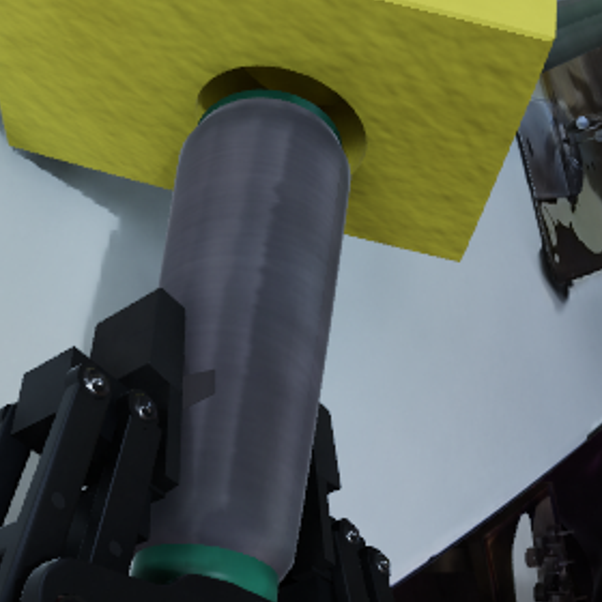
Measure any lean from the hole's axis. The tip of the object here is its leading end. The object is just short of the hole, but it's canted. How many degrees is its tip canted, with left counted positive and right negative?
+7°
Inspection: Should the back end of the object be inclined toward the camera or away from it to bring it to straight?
The back end should be inclined 10° away from the camera.
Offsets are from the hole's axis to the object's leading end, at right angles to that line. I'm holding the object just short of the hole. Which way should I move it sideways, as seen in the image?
Right.
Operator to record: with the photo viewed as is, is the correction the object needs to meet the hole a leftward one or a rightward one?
Rightward
